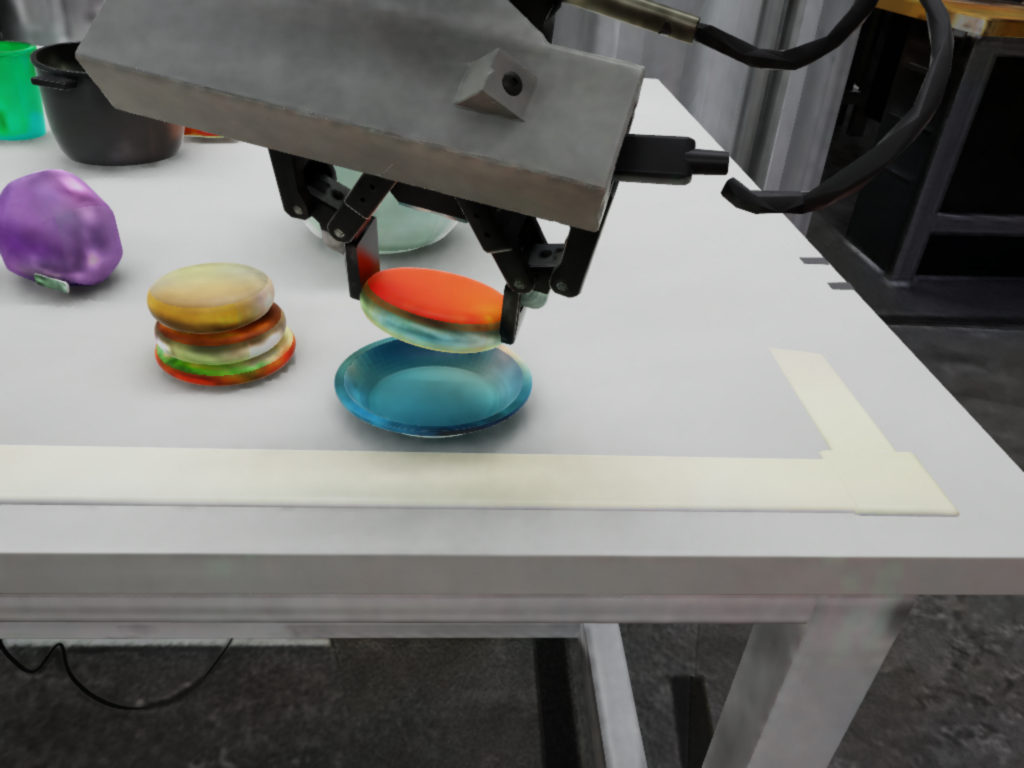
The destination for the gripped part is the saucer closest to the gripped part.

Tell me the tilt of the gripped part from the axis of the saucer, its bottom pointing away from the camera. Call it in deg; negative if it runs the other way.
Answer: -6
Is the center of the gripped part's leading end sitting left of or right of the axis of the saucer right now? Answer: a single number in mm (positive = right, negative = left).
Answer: 0
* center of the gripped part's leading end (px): (434, 326)
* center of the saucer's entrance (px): (434, 377)
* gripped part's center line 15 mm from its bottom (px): (439, 298)
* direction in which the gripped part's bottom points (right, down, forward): [-0.22, 0.88, 0.42]
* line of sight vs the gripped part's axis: 68°
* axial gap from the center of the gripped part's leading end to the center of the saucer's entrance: 29 mm
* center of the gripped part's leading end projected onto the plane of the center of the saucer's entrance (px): (434, 377)
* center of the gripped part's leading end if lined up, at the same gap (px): (434, 326)
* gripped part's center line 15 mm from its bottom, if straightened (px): (434, 298)
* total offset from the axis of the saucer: 0 mm
